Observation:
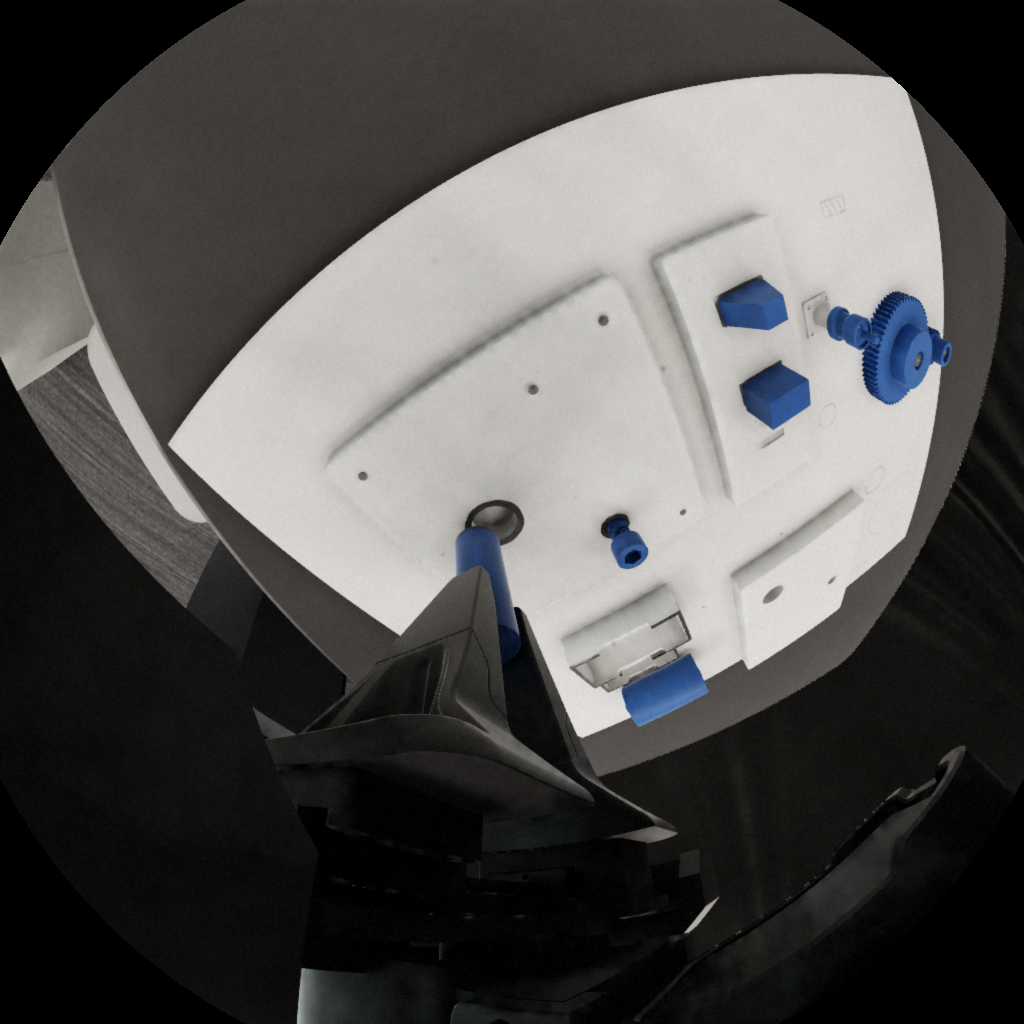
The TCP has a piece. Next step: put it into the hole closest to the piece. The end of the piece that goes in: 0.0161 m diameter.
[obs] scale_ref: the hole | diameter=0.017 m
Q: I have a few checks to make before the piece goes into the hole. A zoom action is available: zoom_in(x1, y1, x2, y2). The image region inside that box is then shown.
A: zoom_in(410, 430, 570, 590)
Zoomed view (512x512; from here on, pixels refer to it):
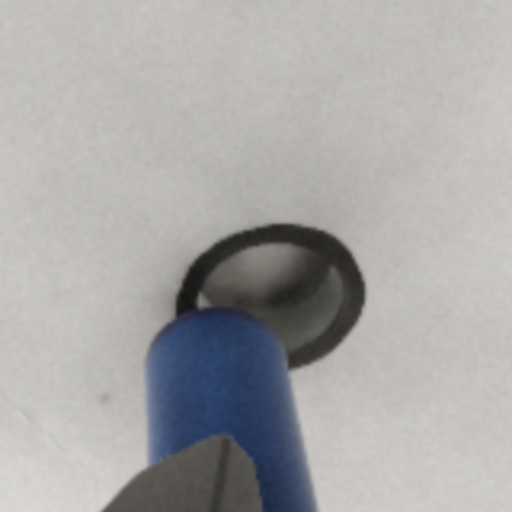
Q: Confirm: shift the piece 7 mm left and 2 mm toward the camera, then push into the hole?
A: No. That move goes the wrong way. Swing the piece's tail end 9° away from the camera, pivoting on its leading end. Shift the piece 7 mm right and 2 mm toward the camera. Then guide it straight in.
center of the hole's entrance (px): (271, 304)
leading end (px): (215, 366)
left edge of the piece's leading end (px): (145, 378)
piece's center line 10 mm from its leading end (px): (221, 416)
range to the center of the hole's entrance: 14.6 cm
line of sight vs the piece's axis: 33°
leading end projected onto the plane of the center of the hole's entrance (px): (210, 331)
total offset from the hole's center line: 8 mm
